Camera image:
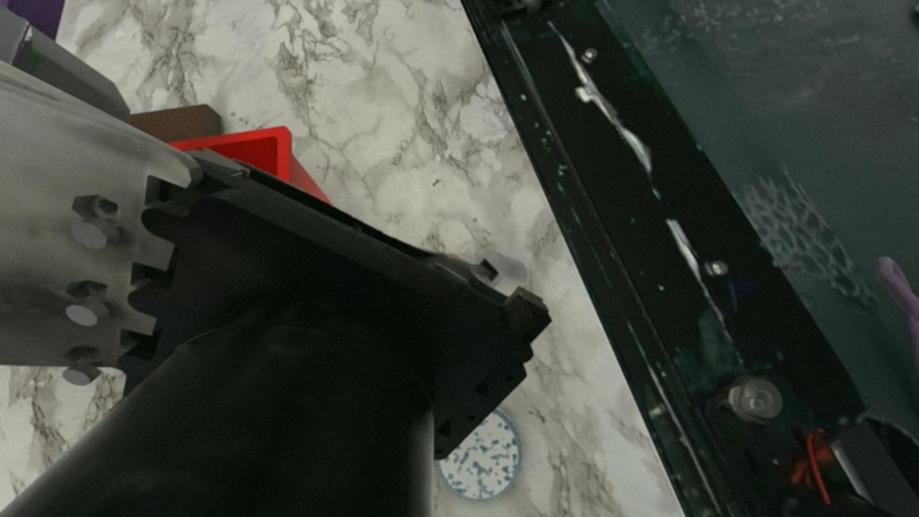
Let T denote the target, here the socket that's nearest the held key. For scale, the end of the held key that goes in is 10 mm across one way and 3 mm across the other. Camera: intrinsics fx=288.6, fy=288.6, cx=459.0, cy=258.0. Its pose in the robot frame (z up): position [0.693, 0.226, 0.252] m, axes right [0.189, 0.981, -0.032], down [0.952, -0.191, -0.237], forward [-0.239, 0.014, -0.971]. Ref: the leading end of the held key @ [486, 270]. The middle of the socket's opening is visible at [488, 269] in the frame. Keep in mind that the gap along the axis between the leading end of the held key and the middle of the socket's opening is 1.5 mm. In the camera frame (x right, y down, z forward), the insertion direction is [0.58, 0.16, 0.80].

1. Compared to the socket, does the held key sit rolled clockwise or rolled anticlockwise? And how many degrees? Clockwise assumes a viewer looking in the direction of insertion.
Anticlockwise, 1°
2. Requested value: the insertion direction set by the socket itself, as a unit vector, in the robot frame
[0.07, 0.55, -0.83]
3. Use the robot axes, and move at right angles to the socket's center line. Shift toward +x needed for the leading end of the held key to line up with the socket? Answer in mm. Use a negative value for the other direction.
-0.6
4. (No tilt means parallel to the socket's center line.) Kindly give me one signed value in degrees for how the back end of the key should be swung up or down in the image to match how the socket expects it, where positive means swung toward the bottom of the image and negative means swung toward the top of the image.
-8°
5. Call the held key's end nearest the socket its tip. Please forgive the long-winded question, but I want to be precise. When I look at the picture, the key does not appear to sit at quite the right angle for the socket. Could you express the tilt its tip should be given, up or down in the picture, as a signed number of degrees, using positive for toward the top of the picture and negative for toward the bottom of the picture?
-8°
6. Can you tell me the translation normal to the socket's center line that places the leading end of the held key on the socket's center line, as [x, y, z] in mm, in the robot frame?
[-0.6, 0.5, 0.3]
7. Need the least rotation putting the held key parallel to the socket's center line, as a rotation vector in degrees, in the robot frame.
[-2, -6, -4]
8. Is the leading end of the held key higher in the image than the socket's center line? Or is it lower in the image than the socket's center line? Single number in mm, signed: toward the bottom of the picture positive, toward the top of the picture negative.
0.8
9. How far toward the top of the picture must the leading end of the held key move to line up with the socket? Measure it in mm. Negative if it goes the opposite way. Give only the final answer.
0.8
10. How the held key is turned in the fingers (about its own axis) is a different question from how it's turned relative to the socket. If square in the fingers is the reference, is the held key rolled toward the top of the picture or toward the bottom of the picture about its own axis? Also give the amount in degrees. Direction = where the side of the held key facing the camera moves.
0°
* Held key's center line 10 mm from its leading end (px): [478, 270]
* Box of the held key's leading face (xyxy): [481, 265, 491, 275]
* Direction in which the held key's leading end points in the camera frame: [0.59, 0.03, 0.81]
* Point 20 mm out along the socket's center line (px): [472, 265]
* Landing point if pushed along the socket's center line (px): [487, 270]
